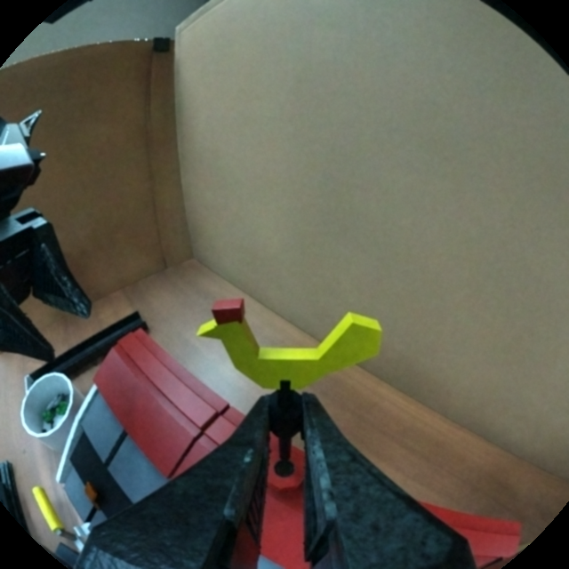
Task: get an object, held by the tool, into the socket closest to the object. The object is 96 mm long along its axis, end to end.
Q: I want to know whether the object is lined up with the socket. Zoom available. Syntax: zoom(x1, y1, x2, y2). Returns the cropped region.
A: zoom(230, 410, 330, 510)
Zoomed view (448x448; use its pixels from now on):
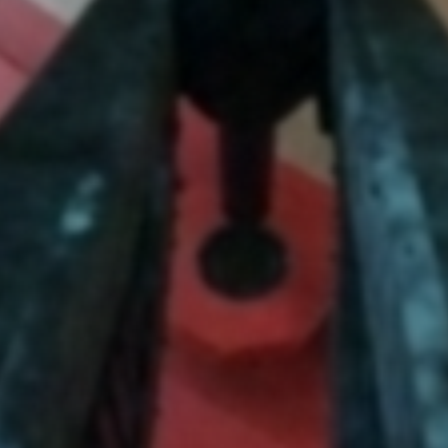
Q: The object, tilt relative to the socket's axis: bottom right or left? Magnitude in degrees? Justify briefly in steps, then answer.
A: Bottom at (245, 222)
30 mm back along its center line: (246, 109)
If it were straight, that would be at (251, 147)
The difference has a component of 5.1 px left
At about 10.73 px/mm, that's 5.1 / 10.73 = 0.5 mm
Its back end leans asin(0.5 / 30) = 1° that way, so its bottom points right
=> right, 1°
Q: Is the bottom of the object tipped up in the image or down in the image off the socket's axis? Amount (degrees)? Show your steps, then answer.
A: Bottom at (245, 222)
30 mm back along its center line: (246, 109)
If it were straight, that would be at (251, 147)
The difference has a component of 38.9 px up in the image
At about 9.4 px/mm, that's 38.9 / 9.4 = 4.1 mm
Its back end leans asin(4.1 / 30) = 8° that way, so its bottom points down in the image
=> down, 8°
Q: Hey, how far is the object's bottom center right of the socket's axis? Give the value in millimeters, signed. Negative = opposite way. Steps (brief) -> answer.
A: Bottom at (245, 222), socket at (242, 260)
Gap along the axis ≈ 2.3 mm
Pushed straight in, it lands at (245, 227)
Its miss has a component of 2.8 px right
Scale that way ≈ 8.67 px/mm
Offset = 2.8 / 8.67 = 0.3 mm
=> +0.3
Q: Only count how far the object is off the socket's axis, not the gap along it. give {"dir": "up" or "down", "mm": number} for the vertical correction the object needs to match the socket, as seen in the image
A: {"dir": "down", "mm": 4.4}
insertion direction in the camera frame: [-0.02, 0.82, 0.57]
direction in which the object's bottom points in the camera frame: [0.00, 0.89, 0.45]
